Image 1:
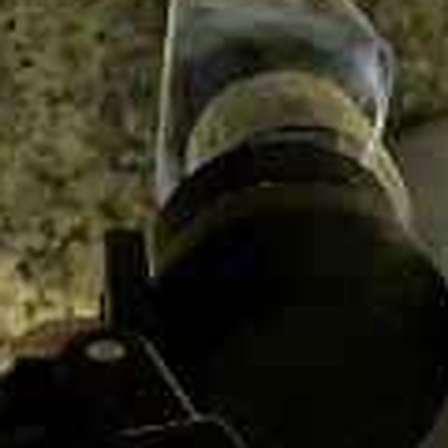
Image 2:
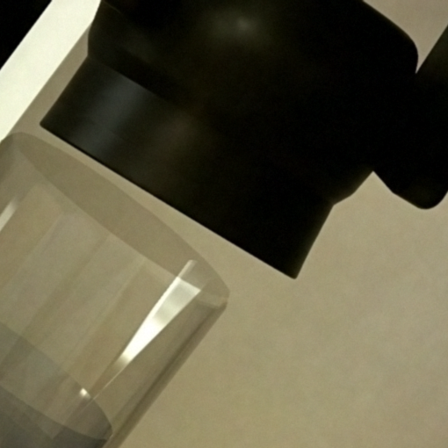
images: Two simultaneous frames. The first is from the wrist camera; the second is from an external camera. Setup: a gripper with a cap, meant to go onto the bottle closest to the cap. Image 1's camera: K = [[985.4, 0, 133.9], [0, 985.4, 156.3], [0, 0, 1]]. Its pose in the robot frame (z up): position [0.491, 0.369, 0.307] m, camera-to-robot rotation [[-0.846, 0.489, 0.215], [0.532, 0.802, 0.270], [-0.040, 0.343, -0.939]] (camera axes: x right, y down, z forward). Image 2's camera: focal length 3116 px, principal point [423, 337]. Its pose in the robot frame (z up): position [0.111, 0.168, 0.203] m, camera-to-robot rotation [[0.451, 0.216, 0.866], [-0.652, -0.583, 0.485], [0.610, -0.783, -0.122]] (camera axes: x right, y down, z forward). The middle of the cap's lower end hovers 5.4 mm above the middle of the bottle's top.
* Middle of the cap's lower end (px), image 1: [275, 247]
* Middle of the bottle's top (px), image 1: [300, 233]
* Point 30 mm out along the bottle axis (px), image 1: [321, 307]
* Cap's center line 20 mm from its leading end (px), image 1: [290, 312]
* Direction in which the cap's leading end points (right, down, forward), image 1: [-0.01, -0.49, 0.87]
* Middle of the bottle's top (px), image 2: [122, 213]
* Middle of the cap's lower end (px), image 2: [167, 202]
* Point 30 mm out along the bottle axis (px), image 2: [235, 63]
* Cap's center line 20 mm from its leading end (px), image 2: [232, 95]
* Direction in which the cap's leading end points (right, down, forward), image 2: [-0.52, 0.86, 0.00]
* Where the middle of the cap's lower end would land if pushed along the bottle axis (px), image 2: [147, 229]
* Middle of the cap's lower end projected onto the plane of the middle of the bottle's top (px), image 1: [272, 236]
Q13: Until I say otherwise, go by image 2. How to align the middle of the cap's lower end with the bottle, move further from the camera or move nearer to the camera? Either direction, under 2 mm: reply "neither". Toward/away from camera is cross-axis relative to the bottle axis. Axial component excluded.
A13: Nearer
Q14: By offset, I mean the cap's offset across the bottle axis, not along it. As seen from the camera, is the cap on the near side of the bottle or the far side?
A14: far
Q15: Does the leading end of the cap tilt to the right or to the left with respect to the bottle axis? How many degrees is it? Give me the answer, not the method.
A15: 6.0 degrees right
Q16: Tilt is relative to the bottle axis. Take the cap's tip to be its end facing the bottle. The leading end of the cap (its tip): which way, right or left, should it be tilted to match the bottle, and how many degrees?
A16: Left, 6.0°
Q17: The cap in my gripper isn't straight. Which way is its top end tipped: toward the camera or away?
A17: Away from the camera.
